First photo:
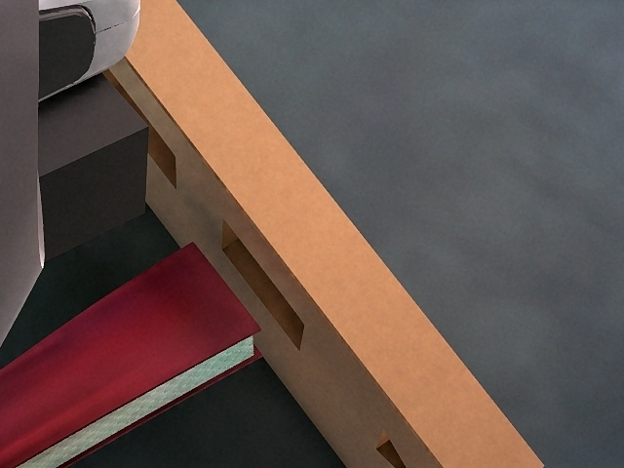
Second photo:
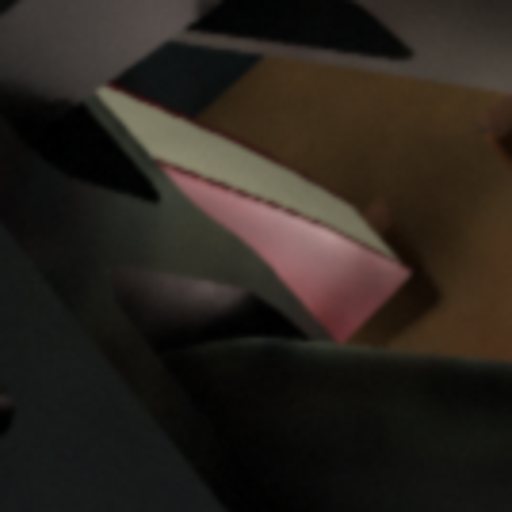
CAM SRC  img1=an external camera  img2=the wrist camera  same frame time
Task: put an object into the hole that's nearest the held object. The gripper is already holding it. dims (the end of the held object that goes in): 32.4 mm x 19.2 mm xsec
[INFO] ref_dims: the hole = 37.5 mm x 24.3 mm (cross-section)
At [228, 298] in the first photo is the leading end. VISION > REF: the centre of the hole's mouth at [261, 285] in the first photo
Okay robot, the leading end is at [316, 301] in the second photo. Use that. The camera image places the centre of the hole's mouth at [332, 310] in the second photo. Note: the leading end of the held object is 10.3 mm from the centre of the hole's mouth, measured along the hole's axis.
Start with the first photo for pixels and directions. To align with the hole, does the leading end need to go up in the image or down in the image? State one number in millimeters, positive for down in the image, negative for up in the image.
+2
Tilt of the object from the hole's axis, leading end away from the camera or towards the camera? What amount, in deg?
1.5° away
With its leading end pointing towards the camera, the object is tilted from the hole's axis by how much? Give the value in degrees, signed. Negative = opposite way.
-1.5
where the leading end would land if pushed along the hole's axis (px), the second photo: [344, 314]
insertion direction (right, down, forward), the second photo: [0.57, 0.25, 0.78]
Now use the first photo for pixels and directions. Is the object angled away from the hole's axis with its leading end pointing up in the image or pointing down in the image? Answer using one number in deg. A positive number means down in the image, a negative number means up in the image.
+0.9
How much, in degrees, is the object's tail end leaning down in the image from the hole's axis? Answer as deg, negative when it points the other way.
-0.9
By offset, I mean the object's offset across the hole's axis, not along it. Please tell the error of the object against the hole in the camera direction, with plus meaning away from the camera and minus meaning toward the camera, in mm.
-2 mm
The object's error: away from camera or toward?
Toward the camera.
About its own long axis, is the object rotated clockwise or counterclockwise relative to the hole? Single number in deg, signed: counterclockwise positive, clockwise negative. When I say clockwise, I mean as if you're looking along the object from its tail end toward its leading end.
+7.6
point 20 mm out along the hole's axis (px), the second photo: [275, 284]
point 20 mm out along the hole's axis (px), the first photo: [202, 325]
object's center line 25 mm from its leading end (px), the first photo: [152, 347]
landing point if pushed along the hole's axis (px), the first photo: [258, 278]
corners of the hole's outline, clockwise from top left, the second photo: [230, 319], [380, 197], [445, 299], [284, 422]
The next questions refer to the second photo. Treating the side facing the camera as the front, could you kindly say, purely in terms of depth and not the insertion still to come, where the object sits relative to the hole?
In front of it
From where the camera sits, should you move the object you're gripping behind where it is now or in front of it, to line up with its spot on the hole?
Behind
